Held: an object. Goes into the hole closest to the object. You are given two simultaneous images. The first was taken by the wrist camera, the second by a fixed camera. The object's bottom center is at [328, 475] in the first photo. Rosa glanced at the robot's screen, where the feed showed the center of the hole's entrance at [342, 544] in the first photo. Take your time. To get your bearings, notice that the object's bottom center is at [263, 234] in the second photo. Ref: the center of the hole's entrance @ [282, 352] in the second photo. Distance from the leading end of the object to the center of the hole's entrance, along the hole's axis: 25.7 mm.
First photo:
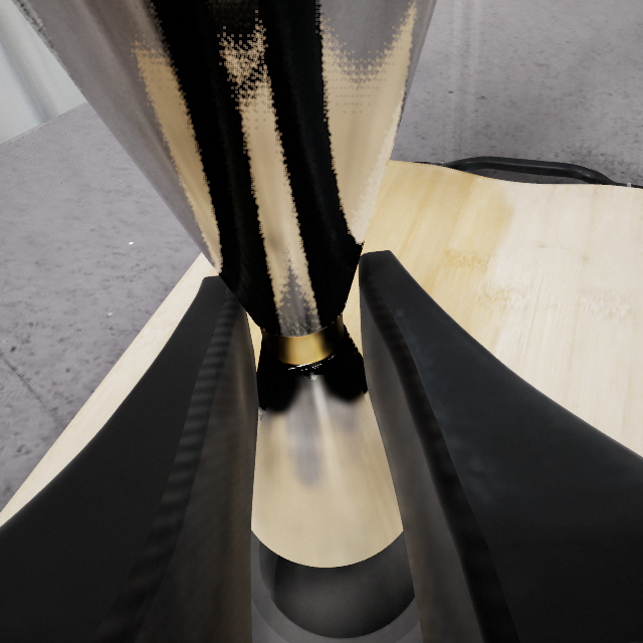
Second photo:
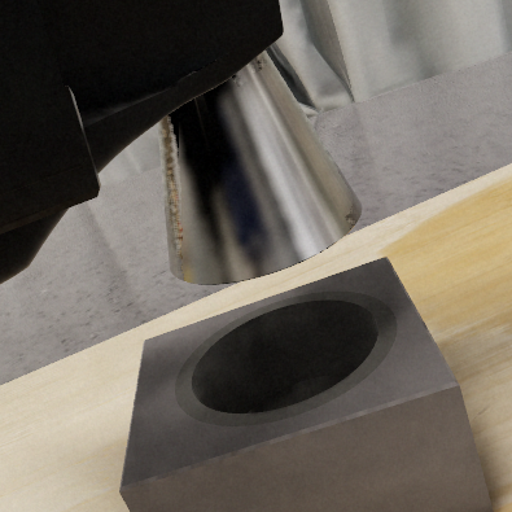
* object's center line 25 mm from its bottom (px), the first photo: [317, 412]
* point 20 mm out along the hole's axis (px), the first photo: [333, 511]
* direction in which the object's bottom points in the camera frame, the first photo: [0.10, 0.69, 0.72]
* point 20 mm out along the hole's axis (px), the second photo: [251, 273]
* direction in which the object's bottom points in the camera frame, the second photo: [0.32, 0.83, 0.46]
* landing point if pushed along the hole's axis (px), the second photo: [301, 337]
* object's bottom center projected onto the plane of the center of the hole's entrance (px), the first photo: [339, 521]
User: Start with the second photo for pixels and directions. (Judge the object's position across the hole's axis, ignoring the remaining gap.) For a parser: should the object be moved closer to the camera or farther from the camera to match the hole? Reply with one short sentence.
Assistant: It should be moved closer to the camera.
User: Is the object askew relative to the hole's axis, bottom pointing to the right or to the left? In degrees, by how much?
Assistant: 1.9° left
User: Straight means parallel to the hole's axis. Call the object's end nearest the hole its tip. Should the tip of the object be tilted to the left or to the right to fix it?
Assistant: The tip should be tilted to the right.
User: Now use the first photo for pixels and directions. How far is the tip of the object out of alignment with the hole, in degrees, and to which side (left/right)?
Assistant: 1.7 degrees, left
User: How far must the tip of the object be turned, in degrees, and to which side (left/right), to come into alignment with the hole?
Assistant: 1.7 degrees, right
